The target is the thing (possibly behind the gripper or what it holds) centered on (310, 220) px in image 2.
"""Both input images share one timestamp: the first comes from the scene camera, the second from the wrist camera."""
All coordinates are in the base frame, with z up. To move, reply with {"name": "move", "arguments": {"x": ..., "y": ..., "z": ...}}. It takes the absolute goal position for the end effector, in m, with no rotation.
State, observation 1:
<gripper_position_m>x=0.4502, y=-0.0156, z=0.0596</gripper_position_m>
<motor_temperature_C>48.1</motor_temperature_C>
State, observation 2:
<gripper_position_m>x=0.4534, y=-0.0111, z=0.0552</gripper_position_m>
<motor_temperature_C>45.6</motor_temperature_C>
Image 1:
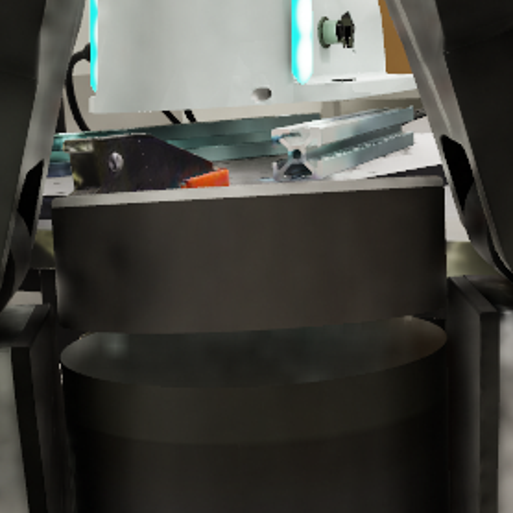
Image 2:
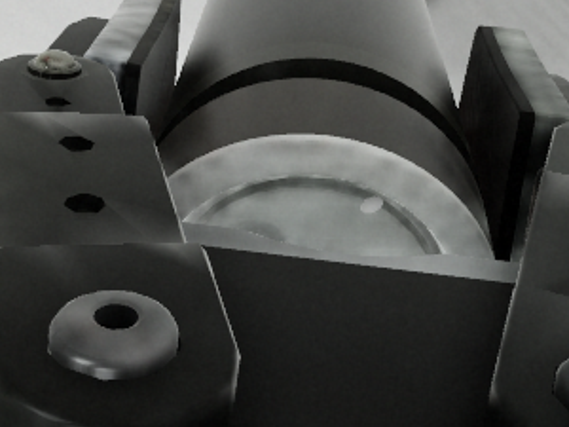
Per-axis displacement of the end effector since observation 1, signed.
x=0.0032, y=0.0045, z=-0.0044
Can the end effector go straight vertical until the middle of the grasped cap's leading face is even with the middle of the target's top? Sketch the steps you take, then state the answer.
Now at x=0.4534, y=-0.0111, z=0.0552
Move by x=0.0000, y=0.0000, z=-0.0030
x: 0.4534 + 0.0000 = 0.4534
y: -0.0111 + 0.0000 = -0.0111
z: 0.0552 - 0.0030 = 0.0522
Answer: {"name": "move", "arguments": {"x": 0.4534, "y": -0.0111, "z": 0.0522}}
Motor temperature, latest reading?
45.6 C
